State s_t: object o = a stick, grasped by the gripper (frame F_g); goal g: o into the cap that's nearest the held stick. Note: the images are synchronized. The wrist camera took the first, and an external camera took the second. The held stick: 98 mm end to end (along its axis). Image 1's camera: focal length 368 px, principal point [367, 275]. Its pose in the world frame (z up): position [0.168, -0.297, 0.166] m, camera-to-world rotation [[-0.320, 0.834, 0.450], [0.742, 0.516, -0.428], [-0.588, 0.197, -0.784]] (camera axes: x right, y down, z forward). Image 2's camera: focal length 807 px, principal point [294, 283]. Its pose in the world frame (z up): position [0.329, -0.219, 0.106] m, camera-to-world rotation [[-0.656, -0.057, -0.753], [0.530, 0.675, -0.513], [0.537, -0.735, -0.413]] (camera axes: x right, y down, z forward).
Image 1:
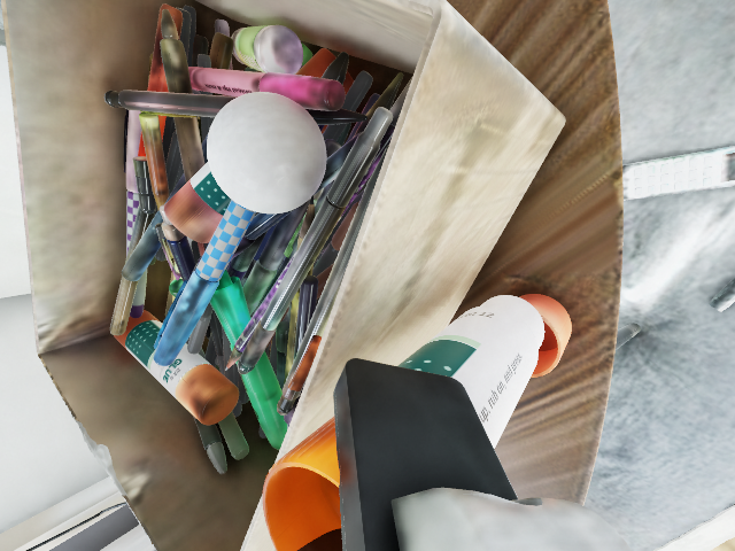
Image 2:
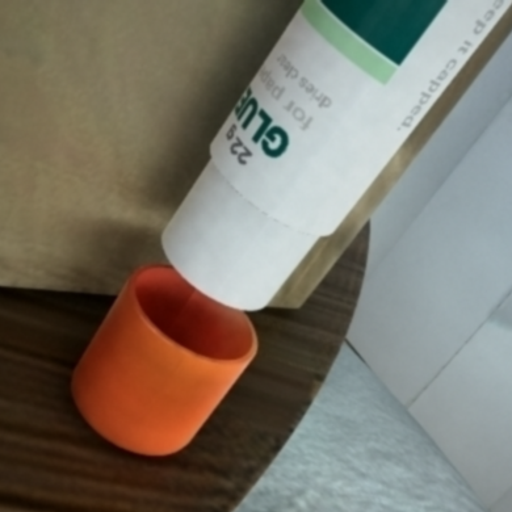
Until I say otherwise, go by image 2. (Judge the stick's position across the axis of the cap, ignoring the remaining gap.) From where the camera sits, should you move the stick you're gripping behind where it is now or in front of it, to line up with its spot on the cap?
In front

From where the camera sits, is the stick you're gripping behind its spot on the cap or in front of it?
Behind

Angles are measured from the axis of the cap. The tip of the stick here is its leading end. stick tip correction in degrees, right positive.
2

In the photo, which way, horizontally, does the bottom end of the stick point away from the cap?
Left
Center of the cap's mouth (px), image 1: [521, 343]
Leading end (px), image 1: [508, 327]
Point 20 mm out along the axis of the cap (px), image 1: [505, 364]
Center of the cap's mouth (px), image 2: [195, 312]
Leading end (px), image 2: [217, 265]
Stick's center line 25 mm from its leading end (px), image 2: [292, 160]
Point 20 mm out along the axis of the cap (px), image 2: [253, 227]
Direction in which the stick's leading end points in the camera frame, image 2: [-0.56, 0.72, 0.42]
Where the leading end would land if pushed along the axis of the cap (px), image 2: [201, 289]
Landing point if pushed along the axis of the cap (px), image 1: [513, 322]
